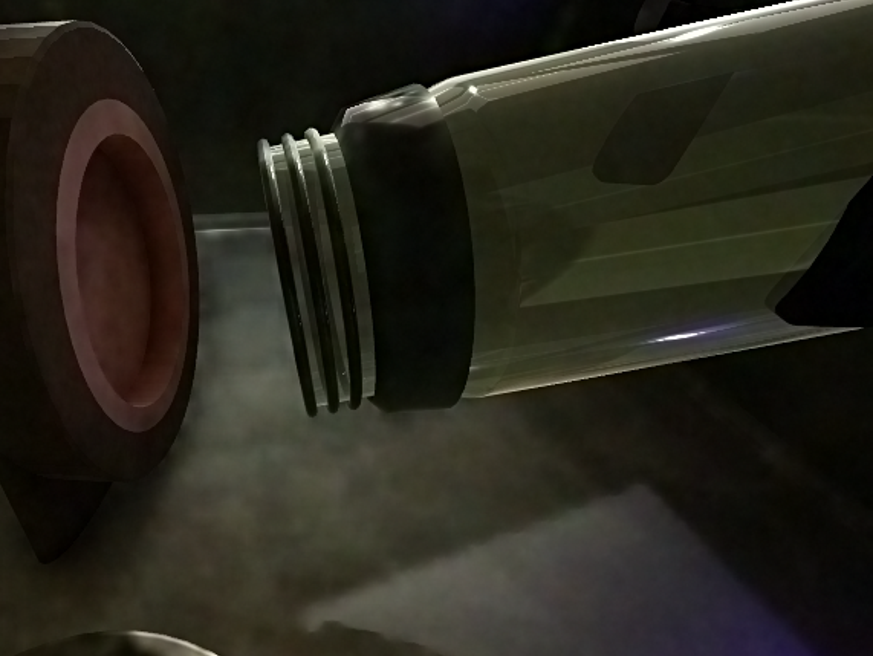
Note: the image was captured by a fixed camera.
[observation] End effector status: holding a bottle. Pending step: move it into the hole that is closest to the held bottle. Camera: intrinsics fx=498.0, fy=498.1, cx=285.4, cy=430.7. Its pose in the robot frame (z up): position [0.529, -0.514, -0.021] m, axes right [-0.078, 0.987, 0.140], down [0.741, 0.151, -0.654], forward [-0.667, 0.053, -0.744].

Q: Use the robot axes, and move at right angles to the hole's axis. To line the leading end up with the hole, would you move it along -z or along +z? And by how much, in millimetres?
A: -z, 1.4 mm

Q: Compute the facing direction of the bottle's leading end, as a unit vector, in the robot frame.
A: [0.17, -0.94, -0.30]

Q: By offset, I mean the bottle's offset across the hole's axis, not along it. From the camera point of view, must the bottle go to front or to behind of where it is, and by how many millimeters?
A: To behind, 5.7 mm

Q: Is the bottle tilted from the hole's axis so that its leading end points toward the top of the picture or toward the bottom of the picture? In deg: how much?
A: down, 11°

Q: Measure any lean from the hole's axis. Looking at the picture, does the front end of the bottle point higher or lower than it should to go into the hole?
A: lower

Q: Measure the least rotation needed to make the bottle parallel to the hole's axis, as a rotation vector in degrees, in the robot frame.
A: [-6, 2, -11]

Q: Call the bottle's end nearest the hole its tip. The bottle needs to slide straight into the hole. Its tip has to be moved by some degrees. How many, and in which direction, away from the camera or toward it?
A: 6 degrees, away from the camera.

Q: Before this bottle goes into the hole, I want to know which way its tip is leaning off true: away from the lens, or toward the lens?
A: Toward the lens
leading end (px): (283, 289)
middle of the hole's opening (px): (142, 280)
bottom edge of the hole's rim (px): (151, 404)
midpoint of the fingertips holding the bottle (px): (686, 255)
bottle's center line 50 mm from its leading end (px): (497, 246)
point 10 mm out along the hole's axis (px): (180, 280)

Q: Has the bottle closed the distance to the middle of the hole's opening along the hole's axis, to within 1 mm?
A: no
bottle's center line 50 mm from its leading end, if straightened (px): (504, 290)
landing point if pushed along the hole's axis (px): (134, 288)
